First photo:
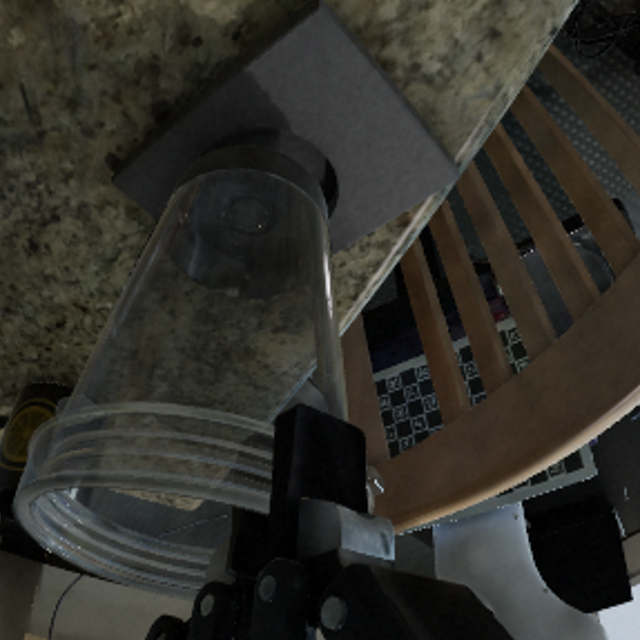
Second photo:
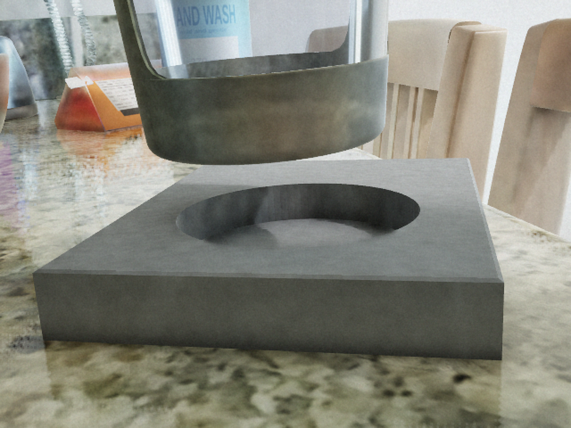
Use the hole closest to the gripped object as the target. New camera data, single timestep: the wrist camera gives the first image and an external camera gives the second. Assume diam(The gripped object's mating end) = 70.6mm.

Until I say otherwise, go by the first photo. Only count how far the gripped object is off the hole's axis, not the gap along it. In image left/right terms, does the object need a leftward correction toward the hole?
No
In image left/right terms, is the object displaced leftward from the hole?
Yes
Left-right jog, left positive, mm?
-5.7 mm
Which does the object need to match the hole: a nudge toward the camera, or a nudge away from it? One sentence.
It needs a nudge away from the camera.
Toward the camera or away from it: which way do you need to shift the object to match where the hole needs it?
Away
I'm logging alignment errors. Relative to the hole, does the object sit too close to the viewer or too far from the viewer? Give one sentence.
It sits too close to the viewer.
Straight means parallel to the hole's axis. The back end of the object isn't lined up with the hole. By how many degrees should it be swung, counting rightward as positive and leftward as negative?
+2°
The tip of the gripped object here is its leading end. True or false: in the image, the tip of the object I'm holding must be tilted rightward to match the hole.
False
